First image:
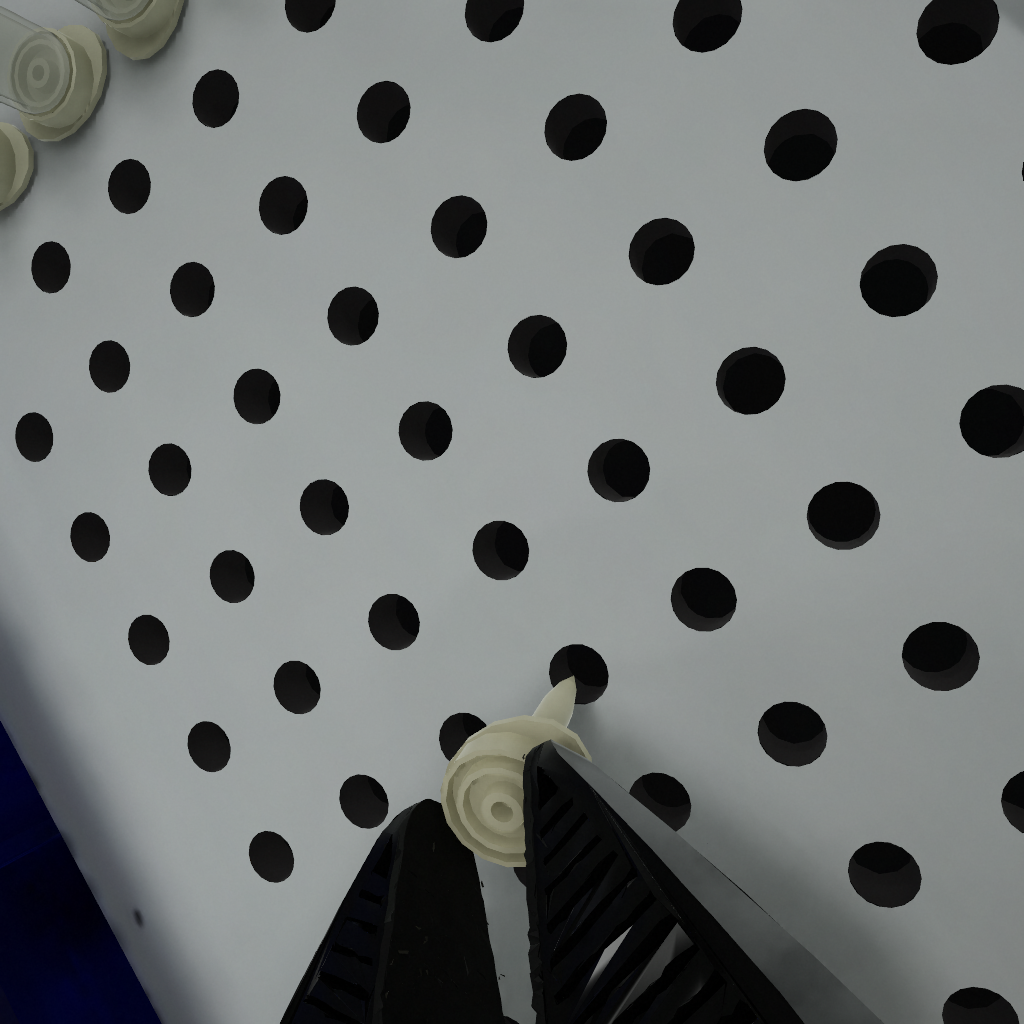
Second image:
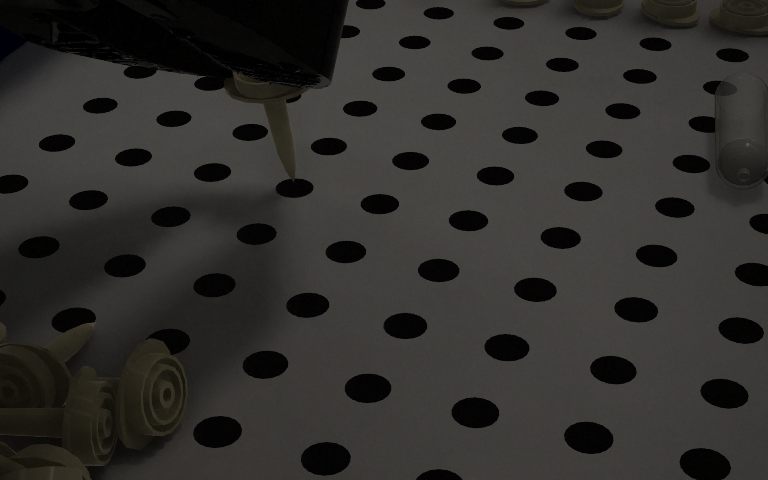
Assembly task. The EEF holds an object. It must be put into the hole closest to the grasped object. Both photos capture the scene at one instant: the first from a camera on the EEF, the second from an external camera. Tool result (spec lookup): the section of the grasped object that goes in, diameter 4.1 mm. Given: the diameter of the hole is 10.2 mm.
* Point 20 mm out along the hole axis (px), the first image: (543, 709)
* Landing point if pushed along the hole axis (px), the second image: (294, 187)

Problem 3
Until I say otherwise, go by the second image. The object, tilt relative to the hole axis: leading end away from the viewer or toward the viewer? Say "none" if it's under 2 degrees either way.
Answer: Away

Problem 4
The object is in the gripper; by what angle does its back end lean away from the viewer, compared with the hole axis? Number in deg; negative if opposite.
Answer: -7

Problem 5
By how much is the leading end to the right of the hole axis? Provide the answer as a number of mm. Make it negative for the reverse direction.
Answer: -0.1

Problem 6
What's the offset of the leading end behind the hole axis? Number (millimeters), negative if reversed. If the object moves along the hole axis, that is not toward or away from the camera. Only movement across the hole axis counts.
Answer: 0.4
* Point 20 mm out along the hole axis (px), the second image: (291, 122)
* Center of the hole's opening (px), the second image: (294, 188)
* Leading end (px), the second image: (294, 182)
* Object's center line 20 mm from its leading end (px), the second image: (279, 122)

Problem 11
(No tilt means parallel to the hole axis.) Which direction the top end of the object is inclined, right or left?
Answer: It is inclined to the left.
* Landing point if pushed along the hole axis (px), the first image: (576, 673)
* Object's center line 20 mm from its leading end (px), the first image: (541, 736)
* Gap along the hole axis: 1.4 mm
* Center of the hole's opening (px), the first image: (578, 674)
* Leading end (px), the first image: (574, 675)
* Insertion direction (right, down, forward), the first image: [0.33, -0.08, 0.94]
